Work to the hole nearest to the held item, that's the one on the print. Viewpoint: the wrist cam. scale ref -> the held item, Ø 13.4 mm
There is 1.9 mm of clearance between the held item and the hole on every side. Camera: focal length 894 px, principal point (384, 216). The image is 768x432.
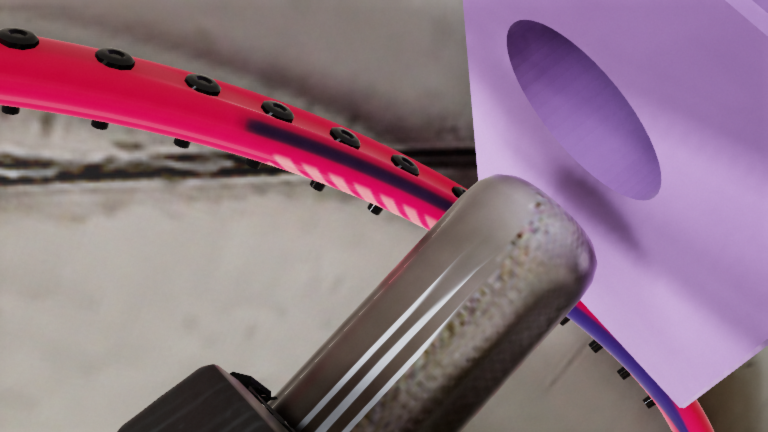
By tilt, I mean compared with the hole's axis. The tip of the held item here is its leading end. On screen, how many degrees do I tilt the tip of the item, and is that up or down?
8°, down

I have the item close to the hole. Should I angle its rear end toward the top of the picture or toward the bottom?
Top

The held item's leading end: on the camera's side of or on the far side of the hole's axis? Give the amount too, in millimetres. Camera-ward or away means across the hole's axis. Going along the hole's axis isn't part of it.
far side, 9.2 mm

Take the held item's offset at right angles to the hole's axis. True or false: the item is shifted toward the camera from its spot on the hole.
False
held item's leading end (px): (551, 212)
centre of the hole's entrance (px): (579, 112)
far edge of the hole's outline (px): (554, 137)
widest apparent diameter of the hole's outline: 223 px
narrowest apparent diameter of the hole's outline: 80 px
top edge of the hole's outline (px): (509, 28)
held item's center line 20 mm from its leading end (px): (393, 385)
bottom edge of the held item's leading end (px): (604, 261)
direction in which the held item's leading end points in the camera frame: [0.68, -0.72, 0.11]
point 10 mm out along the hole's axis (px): (479, 192)
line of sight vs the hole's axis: 70°
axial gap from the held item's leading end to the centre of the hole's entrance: 4.3 mm
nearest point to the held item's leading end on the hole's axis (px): (537, 146)
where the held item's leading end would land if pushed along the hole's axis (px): (589, 182)
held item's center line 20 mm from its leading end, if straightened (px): (369, 359)
